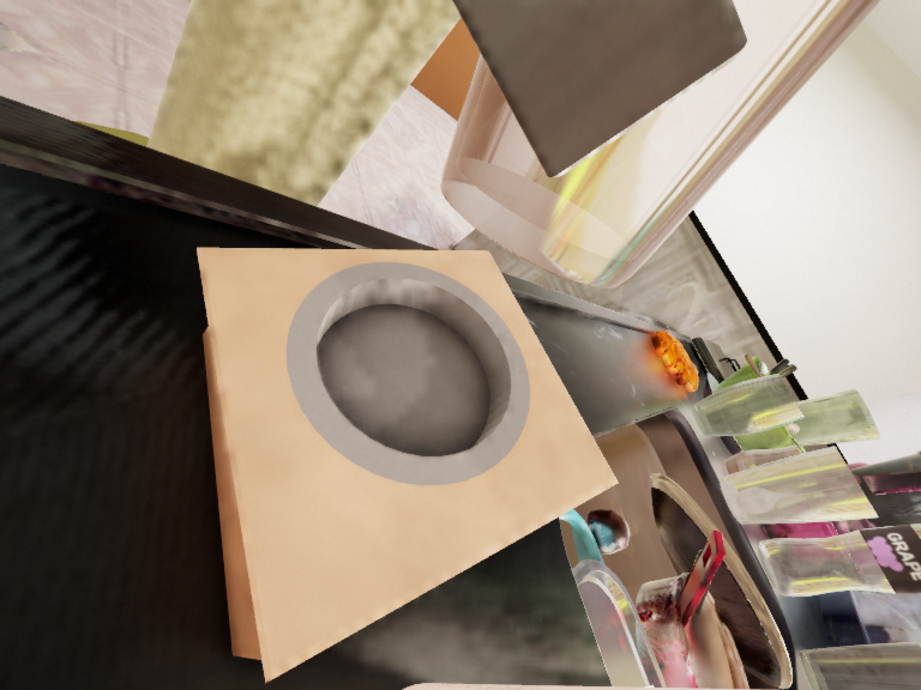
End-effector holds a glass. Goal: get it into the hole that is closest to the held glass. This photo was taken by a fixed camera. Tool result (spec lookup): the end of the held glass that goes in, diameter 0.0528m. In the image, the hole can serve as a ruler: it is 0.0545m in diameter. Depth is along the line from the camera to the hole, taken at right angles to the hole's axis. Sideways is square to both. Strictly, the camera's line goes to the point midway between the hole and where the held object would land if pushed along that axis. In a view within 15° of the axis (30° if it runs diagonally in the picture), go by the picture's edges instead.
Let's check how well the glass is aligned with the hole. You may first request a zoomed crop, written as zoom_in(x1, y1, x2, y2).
zoom_in(140, 120, 630, 610)
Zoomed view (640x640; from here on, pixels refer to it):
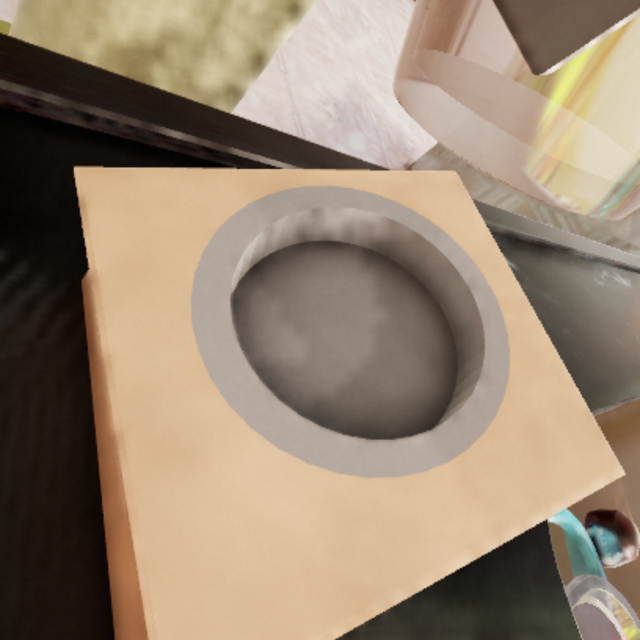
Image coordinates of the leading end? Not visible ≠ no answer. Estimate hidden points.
(512,146)
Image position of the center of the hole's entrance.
(370,308)
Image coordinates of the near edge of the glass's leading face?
(485,180)
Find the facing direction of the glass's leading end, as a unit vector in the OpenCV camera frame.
[-0.40, 0.73, 0.55]
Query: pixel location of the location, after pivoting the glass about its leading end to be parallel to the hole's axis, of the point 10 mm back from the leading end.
(544,103)
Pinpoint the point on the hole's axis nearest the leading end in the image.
(444,199)
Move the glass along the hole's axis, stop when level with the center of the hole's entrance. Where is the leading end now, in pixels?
(435,250)
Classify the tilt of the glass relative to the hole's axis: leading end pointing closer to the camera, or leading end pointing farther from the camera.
closer
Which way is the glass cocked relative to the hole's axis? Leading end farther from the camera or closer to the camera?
closer
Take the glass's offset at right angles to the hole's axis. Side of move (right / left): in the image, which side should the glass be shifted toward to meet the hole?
Left
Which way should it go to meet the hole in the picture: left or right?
Left
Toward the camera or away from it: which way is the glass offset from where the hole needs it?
Away
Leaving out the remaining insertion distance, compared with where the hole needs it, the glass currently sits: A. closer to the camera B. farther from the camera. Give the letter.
B
